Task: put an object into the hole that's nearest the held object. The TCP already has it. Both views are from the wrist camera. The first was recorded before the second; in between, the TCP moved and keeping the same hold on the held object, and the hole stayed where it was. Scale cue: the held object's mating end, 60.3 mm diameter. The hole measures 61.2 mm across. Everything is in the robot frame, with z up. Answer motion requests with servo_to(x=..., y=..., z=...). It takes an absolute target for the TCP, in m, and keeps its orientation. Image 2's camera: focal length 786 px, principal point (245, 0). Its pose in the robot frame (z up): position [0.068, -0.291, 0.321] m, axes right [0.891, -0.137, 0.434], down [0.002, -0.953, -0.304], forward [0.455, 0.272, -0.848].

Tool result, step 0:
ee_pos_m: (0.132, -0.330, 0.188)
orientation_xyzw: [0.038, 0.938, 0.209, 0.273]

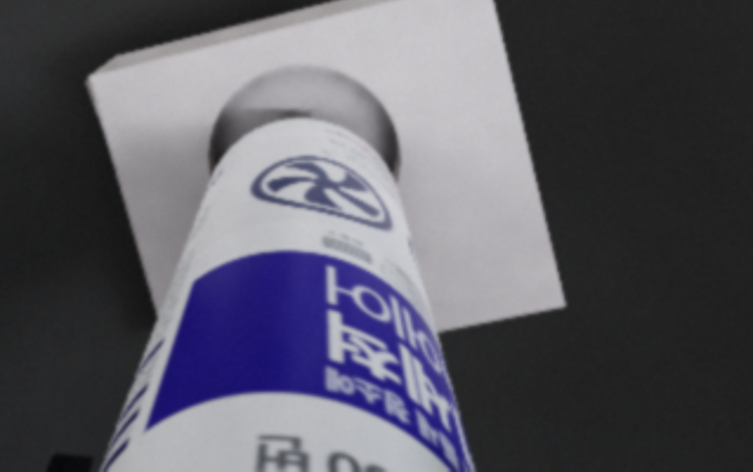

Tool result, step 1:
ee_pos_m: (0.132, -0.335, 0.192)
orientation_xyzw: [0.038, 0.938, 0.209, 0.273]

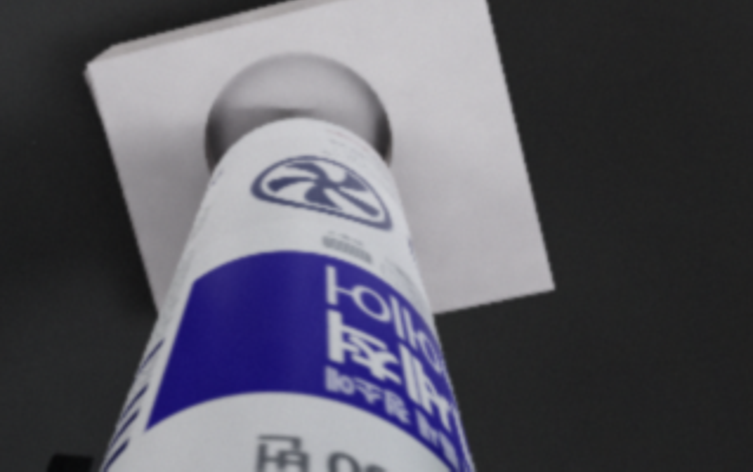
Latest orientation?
[0.038, 0.938, 0.209, 0.273]
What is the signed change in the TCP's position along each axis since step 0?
(0.000, -0.005, 0.004)
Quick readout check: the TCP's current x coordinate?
0.132
